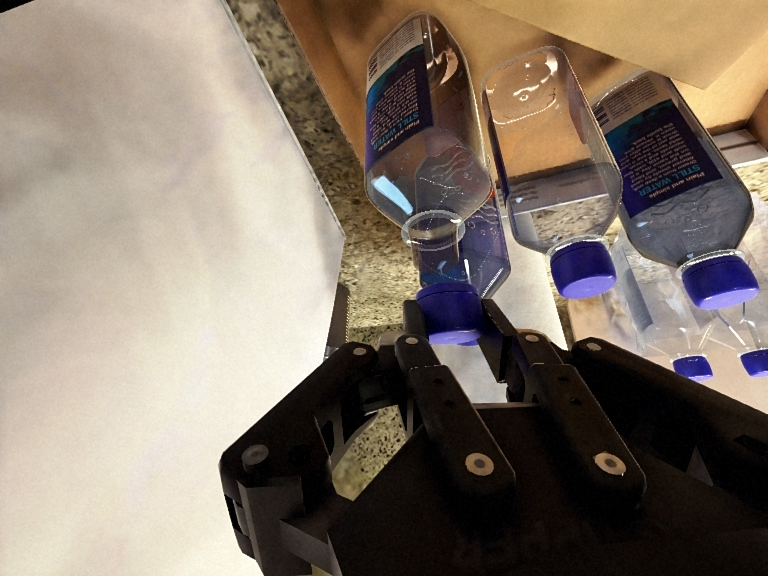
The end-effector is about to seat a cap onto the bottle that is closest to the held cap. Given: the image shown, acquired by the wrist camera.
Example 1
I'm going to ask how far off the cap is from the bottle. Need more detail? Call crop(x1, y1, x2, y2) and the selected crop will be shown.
crop(370, 220, 510, 360)
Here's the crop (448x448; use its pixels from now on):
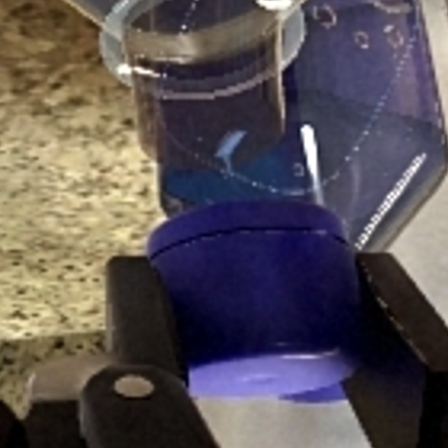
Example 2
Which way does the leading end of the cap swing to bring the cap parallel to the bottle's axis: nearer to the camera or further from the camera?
further
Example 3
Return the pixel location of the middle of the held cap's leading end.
(243,233)
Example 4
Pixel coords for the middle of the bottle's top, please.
(210,134)
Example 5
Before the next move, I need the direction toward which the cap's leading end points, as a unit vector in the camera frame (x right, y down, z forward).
[-0.03, -0.93, 0.36]
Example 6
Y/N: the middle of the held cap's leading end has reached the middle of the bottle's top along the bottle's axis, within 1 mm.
no
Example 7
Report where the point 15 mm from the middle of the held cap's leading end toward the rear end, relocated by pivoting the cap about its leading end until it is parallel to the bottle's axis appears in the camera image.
(253,327)
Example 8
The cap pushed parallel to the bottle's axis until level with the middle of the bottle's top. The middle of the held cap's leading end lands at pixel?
(232,131)
